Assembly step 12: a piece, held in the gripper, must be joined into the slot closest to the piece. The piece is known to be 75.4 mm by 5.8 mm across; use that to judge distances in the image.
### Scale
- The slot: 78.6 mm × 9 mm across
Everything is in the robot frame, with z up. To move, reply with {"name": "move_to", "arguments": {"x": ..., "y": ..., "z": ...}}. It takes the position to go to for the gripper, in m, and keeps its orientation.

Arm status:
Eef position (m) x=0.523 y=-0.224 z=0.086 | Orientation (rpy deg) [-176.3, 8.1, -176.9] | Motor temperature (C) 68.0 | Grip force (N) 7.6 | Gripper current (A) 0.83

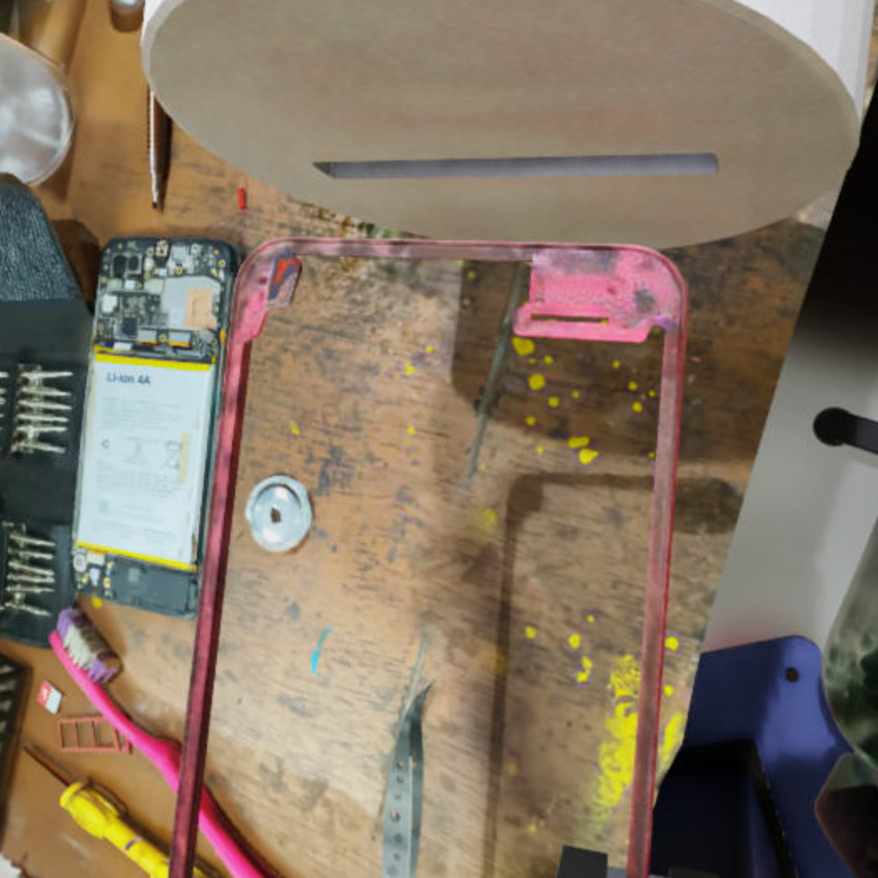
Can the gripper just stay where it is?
{"name": "move_to", "arguments": {"x": 0.523, "y": -0.224, "z": 0.086}}
